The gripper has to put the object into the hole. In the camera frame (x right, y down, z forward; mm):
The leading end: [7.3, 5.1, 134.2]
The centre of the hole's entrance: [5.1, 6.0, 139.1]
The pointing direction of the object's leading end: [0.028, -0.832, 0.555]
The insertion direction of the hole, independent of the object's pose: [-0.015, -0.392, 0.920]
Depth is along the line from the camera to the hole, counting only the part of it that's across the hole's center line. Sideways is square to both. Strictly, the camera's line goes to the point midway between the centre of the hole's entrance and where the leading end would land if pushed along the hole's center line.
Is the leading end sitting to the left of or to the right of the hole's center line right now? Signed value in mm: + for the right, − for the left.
2.6
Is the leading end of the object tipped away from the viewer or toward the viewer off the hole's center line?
Toward
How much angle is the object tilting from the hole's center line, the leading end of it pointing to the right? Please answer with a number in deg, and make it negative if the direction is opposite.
7
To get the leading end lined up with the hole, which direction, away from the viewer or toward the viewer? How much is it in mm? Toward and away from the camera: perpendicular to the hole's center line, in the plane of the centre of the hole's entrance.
Away, 2.5 mm
